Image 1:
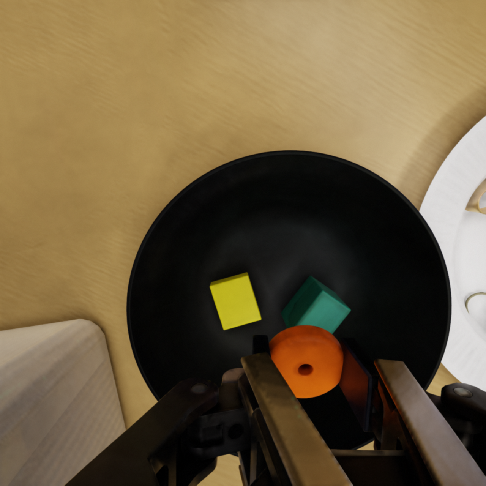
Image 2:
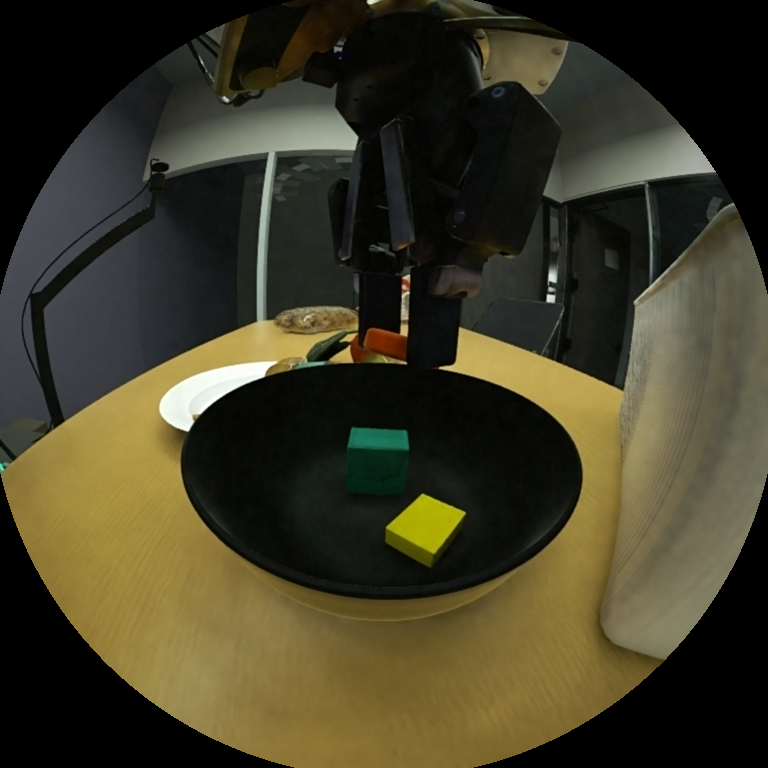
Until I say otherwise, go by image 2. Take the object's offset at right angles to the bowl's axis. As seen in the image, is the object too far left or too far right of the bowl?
Too far right
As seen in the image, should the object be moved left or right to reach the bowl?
Left
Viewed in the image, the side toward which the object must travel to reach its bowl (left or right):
Left
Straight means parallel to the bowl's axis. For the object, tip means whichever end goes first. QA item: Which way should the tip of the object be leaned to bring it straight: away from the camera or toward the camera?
The tip should be leaned 10° away from the camera.
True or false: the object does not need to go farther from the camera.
True
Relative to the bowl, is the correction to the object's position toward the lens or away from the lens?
Toward the lens
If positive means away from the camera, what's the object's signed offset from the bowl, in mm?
+11 mm
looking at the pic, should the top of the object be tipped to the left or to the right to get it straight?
left
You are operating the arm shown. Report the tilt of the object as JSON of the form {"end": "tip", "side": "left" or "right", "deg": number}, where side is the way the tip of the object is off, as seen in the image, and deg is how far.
{"end": "tip", "side": "left", "deg": 13}
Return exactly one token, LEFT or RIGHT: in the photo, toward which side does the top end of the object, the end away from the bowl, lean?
RIGHT
